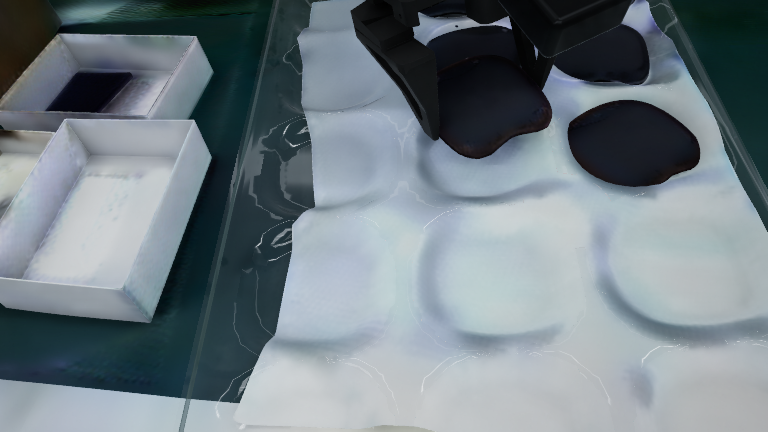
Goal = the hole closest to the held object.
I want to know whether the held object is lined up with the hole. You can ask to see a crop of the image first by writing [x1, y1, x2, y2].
[320, 40, 600, 320]
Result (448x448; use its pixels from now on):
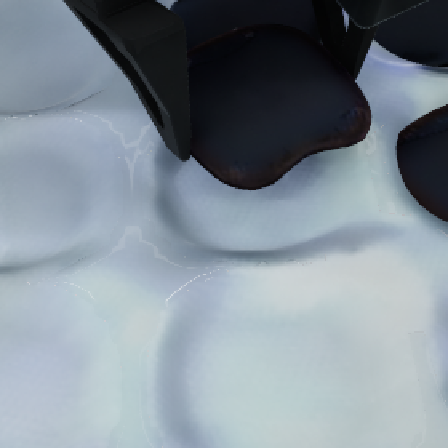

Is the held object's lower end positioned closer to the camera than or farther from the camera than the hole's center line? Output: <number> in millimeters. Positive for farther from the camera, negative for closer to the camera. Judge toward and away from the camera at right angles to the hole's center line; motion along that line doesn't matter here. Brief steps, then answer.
Lower end at x=262, y=104, hole at x=244, y=174
Gap along the axis ≈ 21.1 mm
Pushed straight in, it lands at x=262, y=142
Its miss has a component of 30.8 px farther from the camera
Scale that way ≈ 1.7 px/mm
Offset = 30.8 / 1.7 = 18.1 mm
So: 18.1

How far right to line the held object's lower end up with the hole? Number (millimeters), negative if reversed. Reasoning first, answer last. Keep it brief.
Lower end at x=262, y=104, hole at x=244, y=174
Gap along the axis ≈ 21.1 mm
Pushed straight in, it lands at x=262, y=142
Its miss has a component of 18.1 px right
Scale that way ≈ 2.43 px/mm
Offset = 18.1 / 2.43 = 7.4 mm
So: -7.4

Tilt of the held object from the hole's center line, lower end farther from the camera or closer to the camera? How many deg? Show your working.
If it were straight, the held object would be seen about 49° from end-on
It's seen about 42° from end-on
Its rear end leans 49 - 42 = 7° closer to the camera, so its lower end points farther from the camera
So: farther, 7°

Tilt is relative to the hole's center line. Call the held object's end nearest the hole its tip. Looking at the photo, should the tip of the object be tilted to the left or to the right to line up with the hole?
To the right.

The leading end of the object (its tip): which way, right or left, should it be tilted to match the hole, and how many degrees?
Right, 5°

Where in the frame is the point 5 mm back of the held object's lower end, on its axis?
x=263, y=96

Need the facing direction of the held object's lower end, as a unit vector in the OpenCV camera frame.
[0.05, 0.51, 0.86]

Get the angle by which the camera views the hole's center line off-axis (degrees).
45°

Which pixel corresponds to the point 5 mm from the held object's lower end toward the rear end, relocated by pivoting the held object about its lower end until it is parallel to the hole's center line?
x=262, y=95
